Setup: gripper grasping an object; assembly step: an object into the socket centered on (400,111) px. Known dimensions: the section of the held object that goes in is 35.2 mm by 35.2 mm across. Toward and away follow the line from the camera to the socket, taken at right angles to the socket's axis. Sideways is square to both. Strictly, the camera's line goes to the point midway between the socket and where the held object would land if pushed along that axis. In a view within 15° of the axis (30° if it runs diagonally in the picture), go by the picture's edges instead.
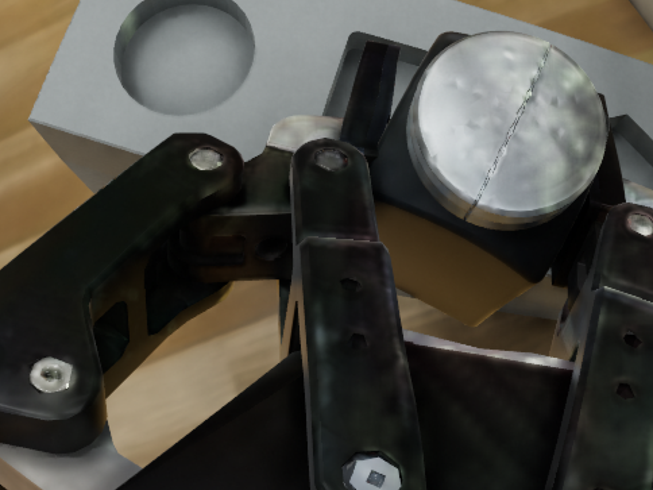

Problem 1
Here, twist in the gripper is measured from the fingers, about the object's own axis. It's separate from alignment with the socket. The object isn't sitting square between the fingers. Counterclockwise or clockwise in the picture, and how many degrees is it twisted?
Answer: Clockwise, 16°
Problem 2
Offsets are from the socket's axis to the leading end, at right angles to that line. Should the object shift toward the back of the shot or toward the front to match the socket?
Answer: Toward the back
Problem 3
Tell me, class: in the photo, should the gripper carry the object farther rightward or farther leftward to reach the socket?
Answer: It should carry it farther leftward.
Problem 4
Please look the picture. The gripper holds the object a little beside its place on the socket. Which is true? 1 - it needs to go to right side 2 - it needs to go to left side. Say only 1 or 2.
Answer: 2
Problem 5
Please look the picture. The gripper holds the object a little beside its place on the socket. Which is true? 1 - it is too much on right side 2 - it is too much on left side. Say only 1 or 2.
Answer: 1
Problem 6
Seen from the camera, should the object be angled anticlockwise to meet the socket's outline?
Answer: Yes
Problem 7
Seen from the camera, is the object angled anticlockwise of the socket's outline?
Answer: No
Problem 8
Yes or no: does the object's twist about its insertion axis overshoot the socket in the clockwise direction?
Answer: Yes
